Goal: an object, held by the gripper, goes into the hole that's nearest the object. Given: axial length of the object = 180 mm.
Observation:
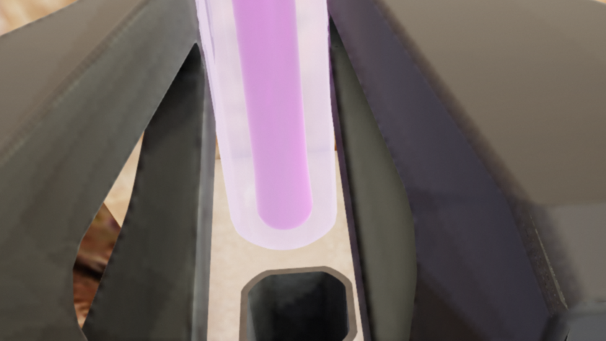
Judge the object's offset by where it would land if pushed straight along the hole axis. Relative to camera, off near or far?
Far
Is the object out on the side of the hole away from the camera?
Yes
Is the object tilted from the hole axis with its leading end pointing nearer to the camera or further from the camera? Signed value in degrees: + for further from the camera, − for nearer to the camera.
-0.6
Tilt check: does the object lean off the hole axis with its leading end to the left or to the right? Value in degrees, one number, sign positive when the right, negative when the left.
-0.5
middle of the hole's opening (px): (297,311)
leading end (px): (286,222)
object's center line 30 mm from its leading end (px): (269,59)
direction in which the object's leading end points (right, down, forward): [0.06, 0.78, 0.63]
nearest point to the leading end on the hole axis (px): (289,244)
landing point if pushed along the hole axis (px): (294,289)
